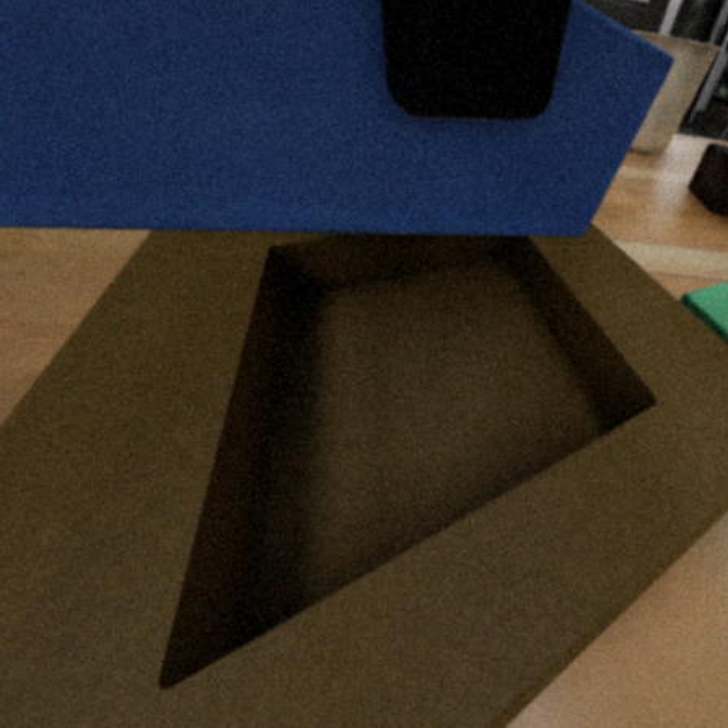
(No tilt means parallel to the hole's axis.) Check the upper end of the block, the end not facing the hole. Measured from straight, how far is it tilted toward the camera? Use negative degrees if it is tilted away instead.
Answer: -2°
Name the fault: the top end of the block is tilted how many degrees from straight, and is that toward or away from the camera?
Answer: 2 degrees away from the camera
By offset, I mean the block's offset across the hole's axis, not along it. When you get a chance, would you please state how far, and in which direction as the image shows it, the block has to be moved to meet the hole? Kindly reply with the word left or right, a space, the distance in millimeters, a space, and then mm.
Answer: right 12 mm
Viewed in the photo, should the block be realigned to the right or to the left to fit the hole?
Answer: Right
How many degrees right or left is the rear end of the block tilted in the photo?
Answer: 12° right.
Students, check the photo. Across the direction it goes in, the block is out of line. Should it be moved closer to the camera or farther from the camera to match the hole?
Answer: Closer
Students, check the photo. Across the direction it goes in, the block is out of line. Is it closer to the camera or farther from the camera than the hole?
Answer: Farther
